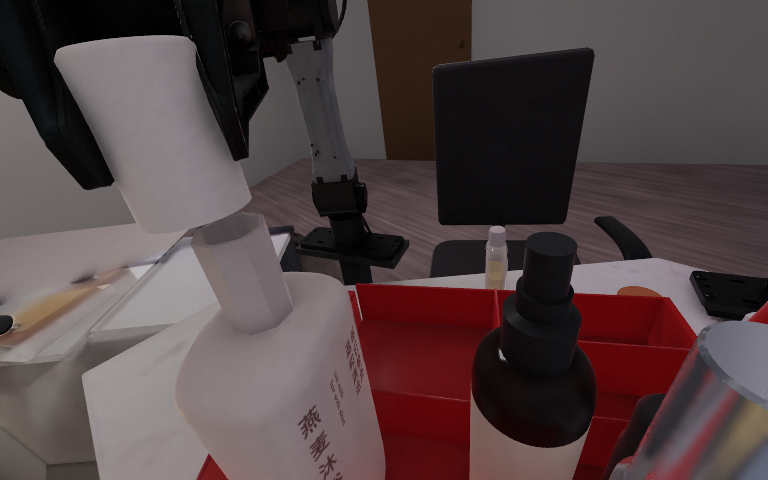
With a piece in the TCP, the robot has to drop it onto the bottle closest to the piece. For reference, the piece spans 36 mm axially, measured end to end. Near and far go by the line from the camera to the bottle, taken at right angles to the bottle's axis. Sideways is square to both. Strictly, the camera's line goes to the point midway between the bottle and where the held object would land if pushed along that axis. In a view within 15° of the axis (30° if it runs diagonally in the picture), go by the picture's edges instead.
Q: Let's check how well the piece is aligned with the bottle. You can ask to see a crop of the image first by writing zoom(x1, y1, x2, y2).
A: zoom(0, 0, 400, 400)
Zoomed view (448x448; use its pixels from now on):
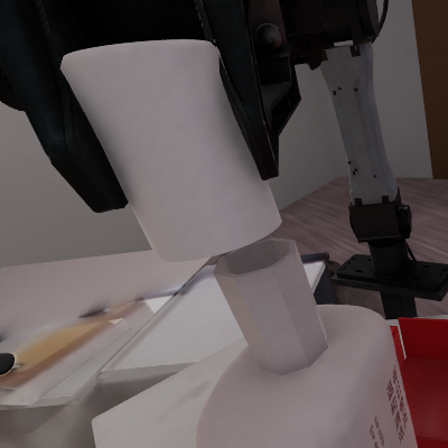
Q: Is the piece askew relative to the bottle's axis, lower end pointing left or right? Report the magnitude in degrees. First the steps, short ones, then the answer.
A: Lower end at (222, 235)
30 mm back along its center line: (159, 88)
If it were straight, that would be at (156, 88)
The difference has a component of 2.8 px right
At about 6.16 px/mm, that's 2.8 / 6.16 = 0.5 mm
Its top leans asin(0.5 / 30) = 1° that way, so its lower end points left
So: left, 1°
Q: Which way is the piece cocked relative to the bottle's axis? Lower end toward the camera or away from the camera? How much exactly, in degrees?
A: toward, 4°
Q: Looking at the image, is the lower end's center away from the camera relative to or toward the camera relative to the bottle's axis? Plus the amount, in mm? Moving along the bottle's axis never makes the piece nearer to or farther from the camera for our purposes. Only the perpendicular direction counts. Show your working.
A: Lower end at (222, 235), bottle at (256, 256)
Gap along the axis ≈ 9.7 mm
Pushed straight on, it lands at (238, 271)
Its miss has a component of 9.2 px toward the camera
Scale that way ≈ 1.65 px/mm
Offset = 9.2 / 1.65 = 5.6 mm
So: toward, 5.6 mm
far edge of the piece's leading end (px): (217, 221)
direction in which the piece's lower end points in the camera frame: [0.14, 0.88, 0.46]
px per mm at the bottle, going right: 4.3
